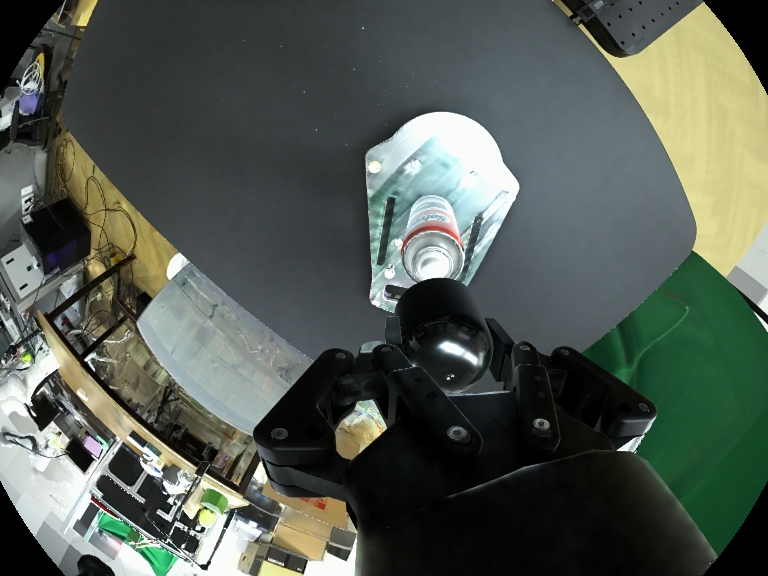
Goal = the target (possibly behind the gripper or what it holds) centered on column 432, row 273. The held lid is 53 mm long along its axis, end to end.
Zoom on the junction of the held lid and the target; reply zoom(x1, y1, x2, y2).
zoom(320, 200, 500, 380)
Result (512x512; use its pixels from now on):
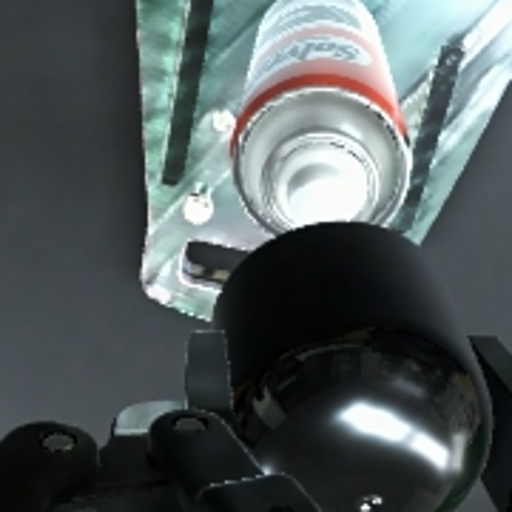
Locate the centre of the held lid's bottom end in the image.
(331, 326)
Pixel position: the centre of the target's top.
(320, 209)
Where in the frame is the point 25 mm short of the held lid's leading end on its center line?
(348, 400)
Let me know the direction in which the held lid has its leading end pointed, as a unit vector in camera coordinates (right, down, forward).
[0.02, -0.50, 0.86]
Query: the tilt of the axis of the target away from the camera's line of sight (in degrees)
26
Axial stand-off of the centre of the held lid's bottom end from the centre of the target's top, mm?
39 mm
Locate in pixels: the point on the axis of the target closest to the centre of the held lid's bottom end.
(320, 290)
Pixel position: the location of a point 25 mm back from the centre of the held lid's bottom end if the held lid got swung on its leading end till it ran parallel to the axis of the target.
(332, 398)
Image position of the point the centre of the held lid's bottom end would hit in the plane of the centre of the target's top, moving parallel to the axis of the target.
(330, 242)
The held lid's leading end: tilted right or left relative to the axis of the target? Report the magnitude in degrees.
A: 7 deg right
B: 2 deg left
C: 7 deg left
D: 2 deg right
C
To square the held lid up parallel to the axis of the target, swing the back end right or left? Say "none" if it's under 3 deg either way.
Left
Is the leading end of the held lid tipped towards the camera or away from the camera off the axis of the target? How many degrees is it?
2 deg towards
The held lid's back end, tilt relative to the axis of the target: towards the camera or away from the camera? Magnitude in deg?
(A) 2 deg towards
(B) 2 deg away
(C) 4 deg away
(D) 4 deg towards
B
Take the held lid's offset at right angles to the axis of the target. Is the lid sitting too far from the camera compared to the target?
Yes
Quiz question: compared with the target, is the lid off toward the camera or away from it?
Away from it
